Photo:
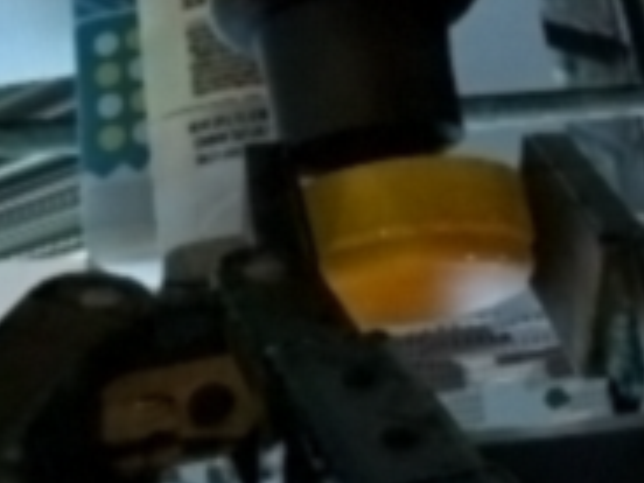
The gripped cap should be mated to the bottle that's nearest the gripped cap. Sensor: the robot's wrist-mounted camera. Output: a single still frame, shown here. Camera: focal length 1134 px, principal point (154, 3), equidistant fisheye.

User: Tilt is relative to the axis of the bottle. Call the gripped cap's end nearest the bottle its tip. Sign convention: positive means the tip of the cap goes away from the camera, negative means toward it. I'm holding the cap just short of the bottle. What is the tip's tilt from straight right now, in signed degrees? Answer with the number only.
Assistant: 7.0

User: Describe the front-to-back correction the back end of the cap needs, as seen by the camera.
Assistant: Leaning away from the camera

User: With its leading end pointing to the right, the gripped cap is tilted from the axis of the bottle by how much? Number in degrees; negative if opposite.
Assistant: 0.9

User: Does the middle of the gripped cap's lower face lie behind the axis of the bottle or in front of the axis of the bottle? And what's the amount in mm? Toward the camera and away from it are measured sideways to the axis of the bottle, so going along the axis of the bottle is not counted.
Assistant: Unclear from this view: somewhere between 8.0 mm in front and 2.0 mm behind. A closer look or another angle would help.

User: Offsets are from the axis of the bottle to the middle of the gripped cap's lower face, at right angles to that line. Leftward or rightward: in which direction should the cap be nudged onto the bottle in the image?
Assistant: Leftward

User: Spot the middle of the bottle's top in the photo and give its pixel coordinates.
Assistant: (370, 152)

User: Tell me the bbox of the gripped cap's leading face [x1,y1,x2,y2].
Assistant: [272, 155, 524, 245]

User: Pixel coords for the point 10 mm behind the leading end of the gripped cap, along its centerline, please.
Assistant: (406, 265)

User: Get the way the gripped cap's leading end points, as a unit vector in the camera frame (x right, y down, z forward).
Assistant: [-0.04, -0.86, 0.50]

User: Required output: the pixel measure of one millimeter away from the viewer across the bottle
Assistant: 1.5

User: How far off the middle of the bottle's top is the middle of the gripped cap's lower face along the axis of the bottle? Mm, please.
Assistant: 10.5 mm

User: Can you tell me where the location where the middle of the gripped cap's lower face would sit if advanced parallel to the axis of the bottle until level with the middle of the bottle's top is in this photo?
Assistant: (389, 140)
